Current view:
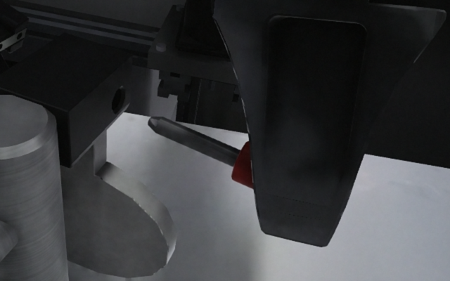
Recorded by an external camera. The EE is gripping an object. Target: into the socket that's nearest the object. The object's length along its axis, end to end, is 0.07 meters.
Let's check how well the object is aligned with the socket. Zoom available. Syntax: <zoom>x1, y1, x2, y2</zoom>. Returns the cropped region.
<zoom>60, 30, 220, 190</zoom>
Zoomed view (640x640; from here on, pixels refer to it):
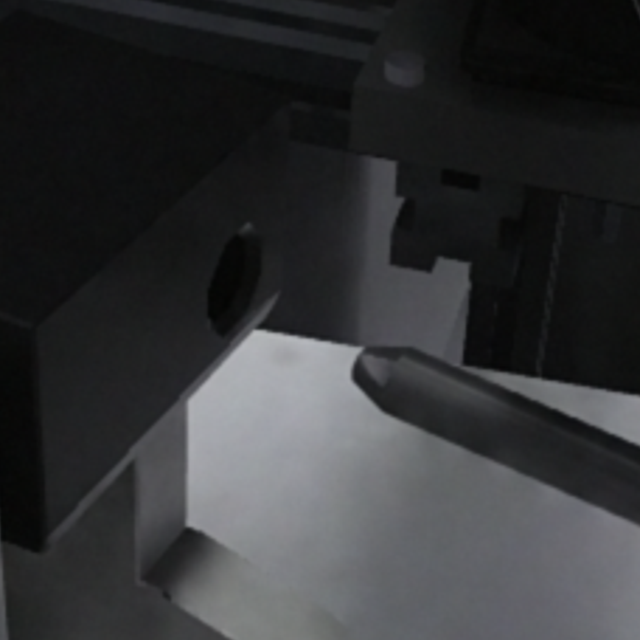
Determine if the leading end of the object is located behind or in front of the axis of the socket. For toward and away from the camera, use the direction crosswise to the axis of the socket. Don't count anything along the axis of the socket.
behind
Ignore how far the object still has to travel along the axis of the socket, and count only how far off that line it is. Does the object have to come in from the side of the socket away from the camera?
Yes
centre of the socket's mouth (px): (231, 279)
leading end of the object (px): (358, 363)
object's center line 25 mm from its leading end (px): (619, 477)
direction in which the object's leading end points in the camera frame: [-0.90, -0.39, 0.19]
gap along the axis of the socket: 9 mm
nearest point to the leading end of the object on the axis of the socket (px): (336, 315)
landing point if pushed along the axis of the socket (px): (259, 329)
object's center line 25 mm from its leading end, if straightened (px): (629, 456)
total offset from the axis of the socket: 10 mm
